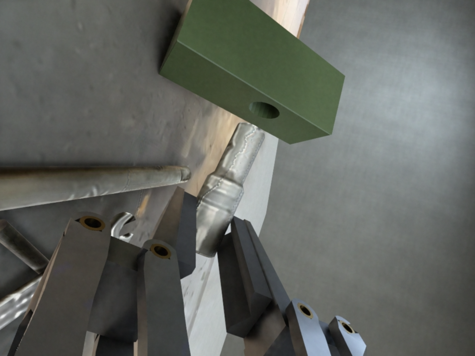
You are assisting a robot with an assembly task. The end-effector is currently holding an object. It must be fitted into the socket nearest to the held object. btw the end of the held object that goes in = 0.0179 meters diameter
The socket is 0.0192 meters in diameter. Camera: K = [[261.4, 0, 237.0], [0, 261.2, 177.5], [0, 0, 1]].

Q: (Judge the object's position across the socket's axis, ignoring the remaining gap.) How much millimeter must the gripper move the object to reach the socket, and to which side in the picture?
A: 3.8 mm to the right

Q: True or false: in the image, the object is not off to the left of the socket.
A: False

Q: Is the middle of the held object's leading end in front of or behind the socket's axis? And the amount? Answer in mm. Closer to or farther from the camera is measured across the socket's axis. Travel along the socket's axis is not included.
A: 0.4 mm in front

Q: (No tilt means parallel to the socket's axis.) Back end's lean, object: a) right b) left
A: b

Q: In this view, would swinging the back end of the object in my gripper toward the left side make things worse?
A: Yes

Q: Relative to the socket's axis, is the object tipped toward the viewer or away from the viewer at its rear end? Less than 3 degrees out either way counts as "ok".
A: ok

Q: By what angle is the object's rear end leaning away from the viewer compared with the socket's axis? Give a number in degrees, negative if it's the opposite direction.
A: 1
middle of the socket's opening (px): (264, 110)
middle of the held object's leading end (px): (251, 130)
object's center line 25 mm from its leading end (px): (233, 167)
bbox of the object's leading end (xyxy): [237, 121, 265, 138]
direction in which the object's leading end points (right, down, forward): [0.42, -0.89, 0.18]
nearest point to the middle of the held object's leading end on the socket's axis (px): (257, 132)
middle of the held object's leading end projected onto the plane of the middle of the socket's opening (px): (258, 108)
